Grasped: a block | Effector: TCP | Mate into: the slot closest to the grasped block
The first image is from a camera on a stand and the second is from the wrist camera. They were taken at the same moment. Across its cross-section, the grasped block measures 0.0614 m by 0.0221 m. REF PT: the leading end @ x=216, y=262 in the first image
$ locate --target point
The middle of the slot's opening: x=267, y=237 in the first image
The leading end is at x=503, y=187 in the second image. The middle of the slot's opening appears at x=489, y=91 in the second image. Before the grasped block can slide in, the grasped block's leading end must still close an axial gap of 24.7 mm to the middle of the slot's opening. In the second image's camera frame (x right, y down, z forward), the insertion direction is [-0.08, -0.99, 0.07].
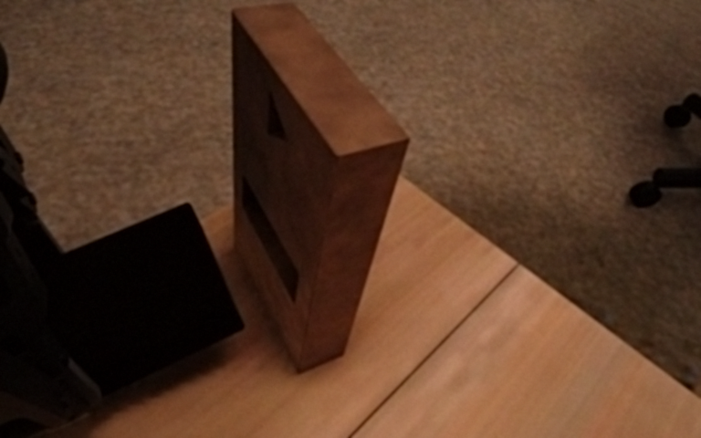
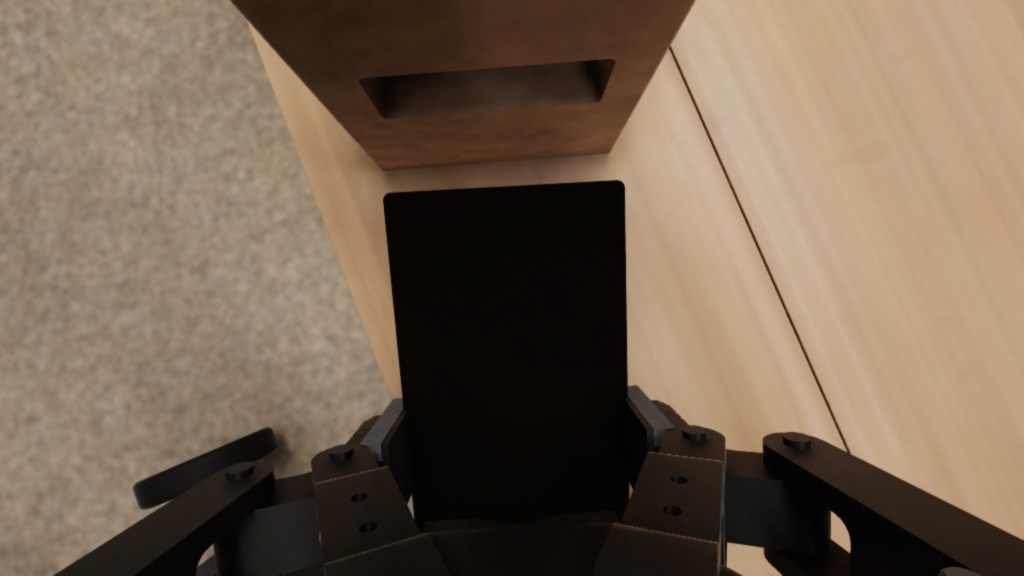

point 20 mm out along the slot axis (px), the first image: x=225, y=249
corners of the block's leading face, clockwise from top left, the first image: x=188, y=199, x=202, y=226, x=246, y=329, x=234, y=306
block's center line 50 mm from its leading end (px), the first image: x=104, y=312
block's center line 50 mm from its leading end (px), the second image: x=513, y=363
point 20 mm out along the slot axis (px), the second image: x=495, y=165
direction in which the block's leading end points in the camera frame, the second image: [-0.05, -0.98, -0.17]
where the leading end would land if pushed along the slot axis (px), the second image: x=496, y=99
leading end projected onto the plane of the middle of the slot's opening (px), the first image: x=268, y=246
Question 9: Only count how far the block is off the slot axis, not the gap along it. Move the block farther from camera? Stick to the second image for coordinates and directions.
No
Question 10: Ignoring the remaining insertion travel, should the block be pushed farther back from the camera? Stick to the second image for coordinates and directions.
No.
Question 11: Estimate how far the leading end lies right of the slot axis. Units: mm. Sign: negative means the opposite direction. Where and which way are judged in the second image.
2
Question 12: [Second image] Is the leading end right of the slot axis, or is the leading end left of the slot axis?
right
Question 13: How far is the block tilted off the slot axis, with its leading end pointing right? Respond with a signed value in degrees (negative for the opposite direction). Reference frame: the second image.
1
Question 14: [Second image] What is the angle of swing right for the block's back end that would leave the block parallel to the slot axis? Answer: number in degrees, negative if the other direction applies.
1
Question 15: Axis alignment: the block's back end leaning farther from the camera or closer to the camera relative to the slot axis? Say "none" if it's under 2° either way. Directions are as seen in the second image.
farther
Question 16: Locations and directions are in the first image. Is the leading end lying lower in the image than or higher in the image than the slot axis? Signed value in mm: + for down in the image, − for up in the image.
4
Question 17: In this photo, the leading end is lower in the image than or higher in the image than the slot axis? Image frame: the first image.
lower
